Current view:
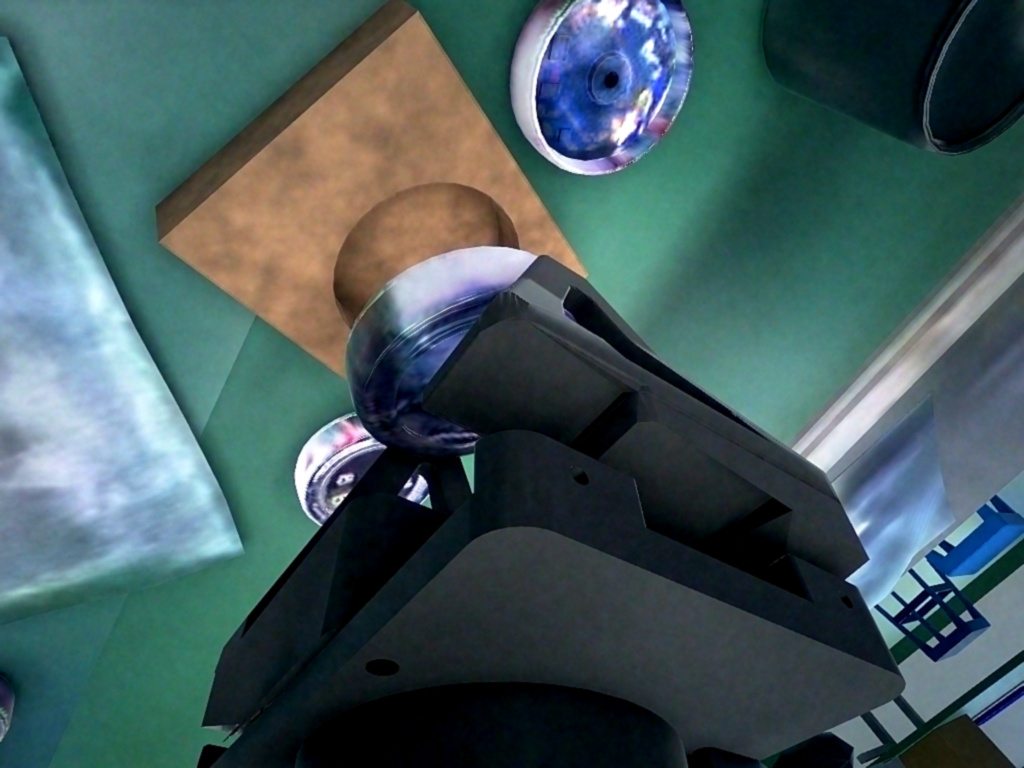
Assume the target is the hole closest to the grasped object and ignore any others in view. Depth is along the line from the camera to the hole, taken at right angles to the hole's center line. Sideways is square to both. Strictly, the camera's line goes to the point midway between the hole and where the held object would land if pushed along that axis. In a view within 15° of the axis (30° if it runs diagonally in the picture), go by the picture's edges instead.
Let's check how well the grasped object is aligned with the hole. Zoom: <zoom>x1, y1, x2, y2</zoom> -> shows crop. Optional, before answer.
<zoom>130, 0, 630, 500</zoom>
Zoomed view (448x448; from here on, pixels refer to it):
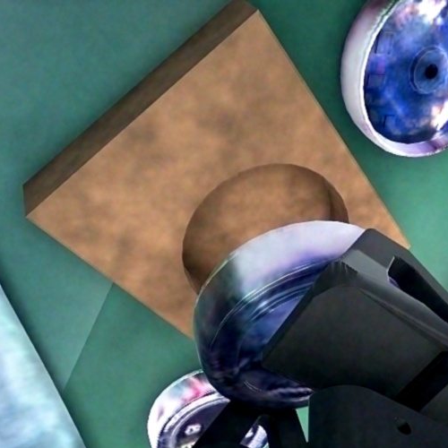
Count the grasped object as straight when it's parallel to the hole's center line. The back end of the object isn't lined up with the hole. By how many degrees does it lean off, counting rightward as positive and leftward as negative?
-8.4°
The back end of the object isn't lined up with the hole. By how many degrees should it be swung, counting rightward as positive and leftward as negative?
+8.4°
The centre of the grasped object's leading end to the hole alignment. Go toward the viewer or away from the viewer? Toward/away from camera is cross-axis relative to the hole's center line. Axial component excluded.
Away
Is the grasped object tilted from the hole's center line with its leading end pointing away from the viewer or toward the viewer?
Toward
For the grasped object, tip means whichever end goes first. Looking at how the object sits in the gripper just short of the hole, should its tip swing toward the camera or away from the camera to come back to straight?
Its tip should swing 6.5° away from the camera.
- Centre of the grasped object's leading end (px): (299, 304)
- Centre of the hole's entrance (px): (270, 247)
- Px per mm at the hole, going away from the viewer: 2.1
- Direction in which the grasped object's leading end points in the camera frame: [-0.32, -0.74, 0.59]
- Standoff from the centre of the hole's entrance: 56 mm
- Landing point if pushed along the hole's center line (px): (244, 217)
